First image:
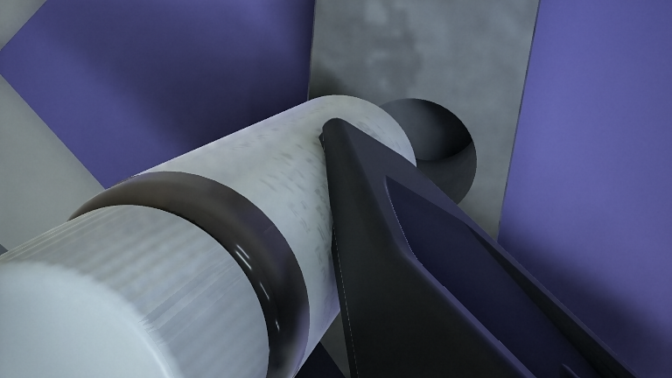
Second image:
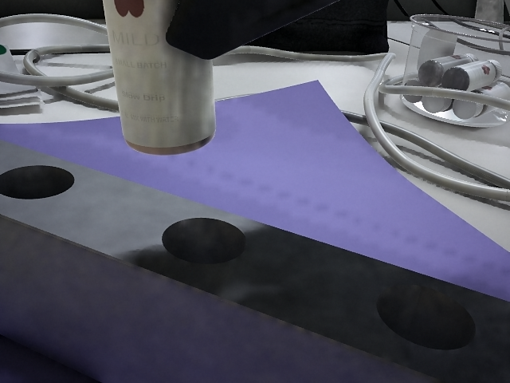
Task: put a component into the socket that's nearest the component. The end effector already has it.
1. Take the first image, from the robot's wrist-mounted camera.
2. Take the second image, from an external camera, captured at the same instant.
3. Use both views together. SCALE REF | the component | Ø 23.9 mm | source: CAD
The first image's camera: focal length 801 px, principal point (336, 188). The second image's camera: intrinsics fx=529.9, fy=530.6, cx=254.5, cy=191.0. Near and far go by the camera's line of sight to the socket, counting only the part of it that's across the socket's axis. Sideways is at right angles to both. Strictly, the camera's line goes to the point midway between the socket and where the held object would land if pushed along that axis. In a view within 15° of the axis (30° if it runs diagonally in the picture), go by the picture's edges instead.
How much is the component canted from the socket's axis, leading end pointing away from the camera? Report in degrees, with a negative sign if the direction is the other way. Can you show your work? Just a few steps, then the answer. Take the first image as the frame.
Leading end at (344, 169)
50 mm back along its center line: (214, 275)
If it were straight, that would be at (248, 331)
The difference has a component of 34.0 px toward the camera
At about 8.65 px/mm, that's 34.0 / 8.65 = 3.9 mm
Its rear end leans asin(3.9 / 50) = 4° that way, so its leading end points away from the camera
Answer: +4
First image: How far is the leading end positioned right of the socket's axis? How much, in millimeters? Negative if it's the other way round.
-9.9
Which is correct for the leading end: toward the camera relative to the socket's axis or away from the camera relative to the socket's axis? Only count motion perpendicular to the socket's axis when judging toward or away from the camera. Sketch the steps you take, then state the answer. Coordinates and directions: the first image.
The first image: leading end at (344, 169), socket at (411, 161)
The second image: leading end at (171, 139), socket at (204, 239)
Let g be the gap along the axis, d the offset away from the first image's camera, and s the offset to the right in the first image
s ≈ -9.9 mm
In the first image it looks 4.7 mm out along the axis: 0.33 g + 0.94 d + 0.09 s = 4.7
In the second image it looks 25.4 mm out along the axis: 0.84 g - 0.37 d + 0.39 s = 25.4
Solving: g = 32.4 mm, d = -5.4 mm
Answer: Toward
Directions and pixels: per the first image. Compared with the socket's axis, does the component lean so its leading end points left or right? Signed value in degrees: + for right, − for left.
+6
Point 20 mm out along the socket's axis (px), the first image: (398, 197)
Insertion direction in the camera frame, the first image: [0.20, -0.34, 0.92]
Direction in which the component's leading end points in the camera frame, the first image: [0.26, -0.23, 0.94]
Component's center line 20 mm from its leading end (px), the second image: (163, 62)
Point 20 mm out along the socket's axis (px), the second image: (209, 178)
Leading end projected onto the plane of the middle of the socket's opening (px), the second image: (167, 243)
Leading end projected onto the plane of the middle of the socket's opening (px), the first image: (376, 115)
